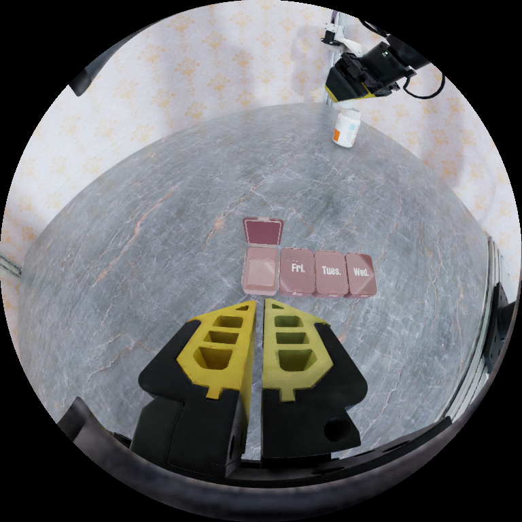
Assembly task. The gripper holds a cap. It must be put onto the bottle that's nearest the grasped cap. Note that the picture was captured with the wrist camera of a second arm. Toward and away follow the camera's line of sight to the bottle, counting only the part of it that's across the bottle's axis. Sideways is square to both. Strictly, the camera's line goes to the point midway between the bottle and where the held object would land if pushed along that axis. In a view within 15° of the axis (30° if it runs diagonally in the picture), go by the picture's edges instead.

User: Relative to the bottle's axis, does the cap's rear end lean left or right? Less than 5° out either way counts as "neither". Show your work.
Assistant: Lower end at (341, 101)
10 mm back along its center line: (343, 97)
If it were straight, that would be at (342, 97)
The difference has a component of 1.3 px right
At about 0.58 px/mm, that's 1.3 / 0.58 = 2.2 mm
Its rear end leans asin(2.2 / 10) = 13° that way, so its lower end points left
So: Right

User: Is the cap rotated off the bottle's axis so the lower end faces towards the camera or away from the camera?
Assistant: Away

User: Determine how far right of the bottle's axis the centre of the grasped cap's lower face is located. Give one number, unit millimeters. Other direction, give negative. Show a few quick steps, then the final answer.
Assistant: Lower end at (341, 101), bottle at (352, 108)
Gap along the axis ≈ 8.6 mm
Pushed straight on, it lands at (340, 105)
Its miss has a component of 12.1 px left
Scale that way ≈ 0.56 px/mm
Offset = 12.1 / 0.56 = 21.6 mm
So: -21.6

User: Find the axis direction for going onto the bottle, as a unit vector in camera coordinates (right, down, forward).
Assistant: [0.01, 0.44, 0.90]

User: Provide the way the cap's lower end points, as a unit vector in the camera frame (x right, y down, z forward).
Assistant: [-0.09, 0.11, 0.99]

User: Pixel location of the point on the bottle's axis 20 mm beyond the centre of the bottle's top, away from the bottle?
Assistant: (354, 99)
